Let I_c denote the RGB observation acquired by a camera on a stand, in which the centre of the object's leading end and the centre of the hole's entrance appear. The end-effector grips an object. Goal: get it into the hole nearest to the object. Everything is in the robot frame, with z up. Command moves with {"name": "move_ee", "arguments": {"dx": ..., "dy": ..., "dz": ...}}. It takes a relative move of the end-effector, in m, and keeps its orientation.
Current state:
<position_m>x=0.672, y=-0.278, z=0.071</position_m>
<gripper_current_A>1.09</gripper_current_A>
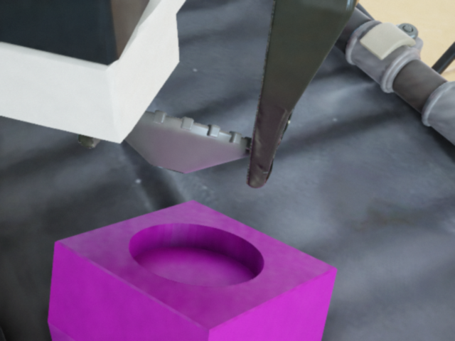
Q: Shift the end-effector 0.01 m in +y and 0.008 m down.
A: {"name": "move_ee", "arguments": {"dx": 0.000, "dy": 0.010, "dz": -0.008}}

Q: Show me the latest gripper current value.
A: 1.09 A
